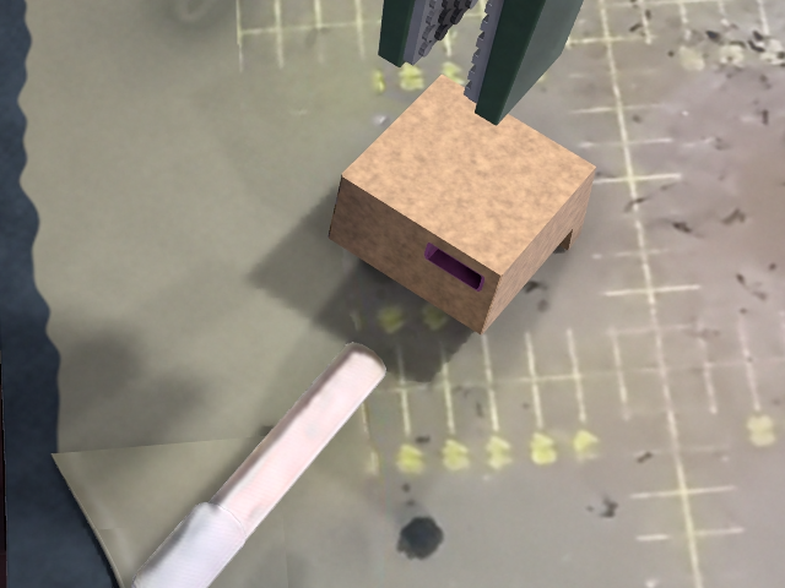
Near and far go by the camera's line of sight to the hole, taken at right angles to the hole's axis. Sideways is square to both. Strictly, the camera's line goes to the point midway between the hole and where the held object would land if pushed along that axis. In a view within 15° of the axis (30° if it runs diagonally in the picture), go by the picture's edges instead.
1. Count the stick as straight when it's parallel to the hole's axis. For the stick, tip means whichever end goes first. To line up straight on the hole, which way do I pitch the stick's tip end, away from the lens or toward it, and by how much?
Away from the lens, 2°
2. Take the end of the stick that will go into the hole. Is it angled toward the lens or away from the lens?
Toward the lens
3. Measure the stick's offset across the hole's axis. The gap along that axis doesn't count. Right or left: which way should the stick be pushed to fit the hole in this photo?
It should be pushed to the right.
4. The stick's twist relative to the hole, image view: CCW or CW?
CW
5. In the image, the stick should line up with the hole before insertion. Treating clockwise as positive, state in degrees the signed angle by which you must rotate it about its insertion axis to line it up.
-10°
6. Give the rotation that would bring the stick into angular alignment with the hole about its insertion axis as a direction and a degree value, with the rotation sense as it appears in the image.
anticlockwise 10 deg
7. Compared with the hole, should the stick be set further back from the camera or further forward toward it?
Further forward
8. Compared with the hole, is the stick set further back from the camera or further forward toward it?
Further back
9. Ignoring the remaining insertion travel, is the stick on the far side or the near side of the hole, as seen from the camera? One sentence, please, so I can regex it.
It is on the far side.
